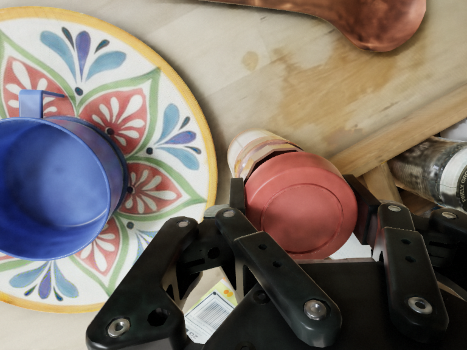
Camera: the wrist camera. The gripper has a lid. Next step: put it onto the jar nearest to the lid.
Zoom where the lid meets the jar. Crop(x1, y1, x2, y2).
crop(210, 90, 390, 270)
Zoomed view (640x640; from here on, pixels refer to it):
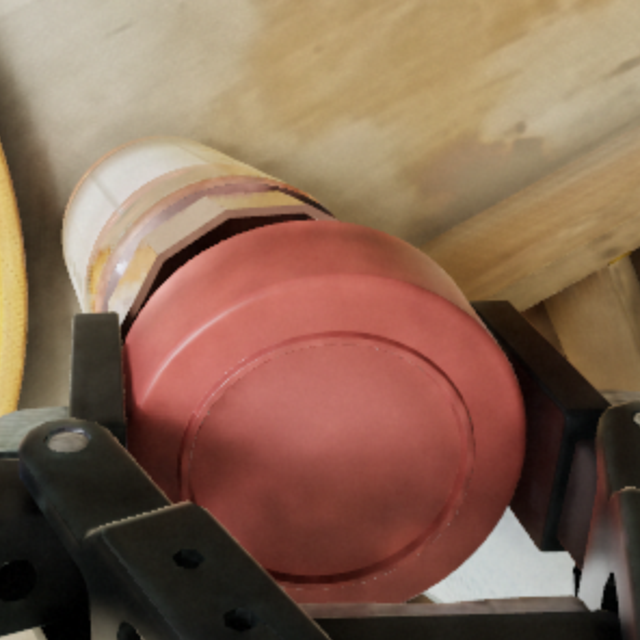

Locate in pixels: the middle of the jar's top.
(269, 353)

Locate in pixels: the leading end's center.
(298, 395)

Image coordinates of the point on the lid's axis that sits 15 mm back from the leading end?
(319, 446)

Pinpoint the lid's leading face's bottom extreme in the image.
(284, 549)

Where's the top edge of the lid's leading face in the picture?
(314, 219)

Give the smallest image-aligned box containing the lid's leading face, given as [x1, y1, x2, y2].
[113, 219, 484, 549]

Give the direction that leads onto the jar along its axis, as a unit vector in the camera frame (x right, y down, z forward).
[-0.10, -0.23, 0.97]

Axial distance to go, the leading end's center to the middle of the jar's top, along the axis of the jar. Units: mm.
12.5 mm

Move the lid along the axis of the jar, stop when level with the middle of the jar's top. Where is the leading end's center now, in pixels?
(274, 371)

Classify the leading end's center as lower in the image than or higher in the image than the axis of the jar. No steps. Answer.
Lower

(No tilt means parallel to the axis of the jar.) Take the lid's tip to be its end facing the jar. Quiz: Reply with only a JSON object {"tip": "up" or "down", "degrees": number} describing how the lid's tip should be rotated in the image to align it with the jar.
{"tip": "down", "degrees": 10}

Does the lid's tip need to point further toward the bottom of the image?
Yes
